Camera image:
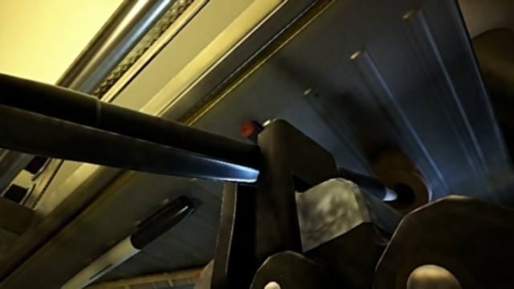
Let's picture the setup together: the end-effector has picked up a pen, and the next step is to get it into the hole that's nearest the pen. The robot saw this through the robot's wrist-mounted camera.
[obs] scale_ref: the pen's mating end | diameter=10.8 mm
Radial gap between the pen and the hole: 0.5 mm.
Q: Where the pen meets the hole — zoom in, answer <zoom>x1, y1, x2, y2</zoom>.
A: <zoom>340, 140, 440, 240</zoom>
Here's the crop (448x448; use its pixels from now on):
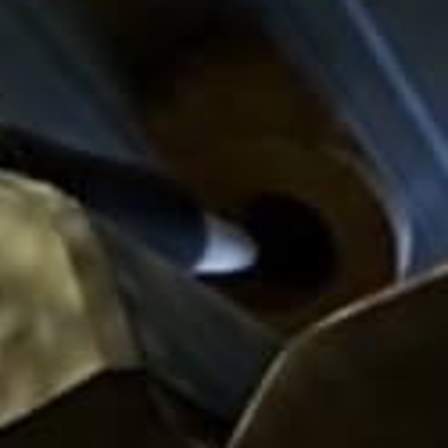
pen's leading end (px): x=242, y=251
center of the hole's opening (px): x=268, y=251
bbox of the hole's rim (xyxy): [203, 191, 335, 312]
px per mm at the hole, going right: 11.3
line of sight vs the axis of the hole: 7 degrees
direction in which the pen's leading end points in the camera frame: [0.71, 0.20, 0.67]
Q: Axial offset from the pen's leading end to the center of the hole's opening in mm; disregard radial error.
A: Hard to tell from nearly end-on: roughly 0 to 11 mm. A side view would settle it.
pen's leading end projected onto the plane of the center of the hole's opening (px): x=248, y=248
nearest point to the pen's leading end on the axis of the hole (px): x=262, y=254
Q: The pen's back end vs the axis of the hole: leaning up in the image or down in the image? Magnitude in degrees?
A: up, 8 degrees
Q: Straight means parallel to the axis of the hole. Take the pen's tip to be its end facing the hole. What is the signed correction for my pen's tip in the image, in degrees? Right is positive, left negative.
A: -14°
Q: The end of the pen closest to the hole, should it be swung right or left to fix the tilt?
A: It should be swung left.
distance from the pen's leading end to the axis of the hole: 1.8 mm
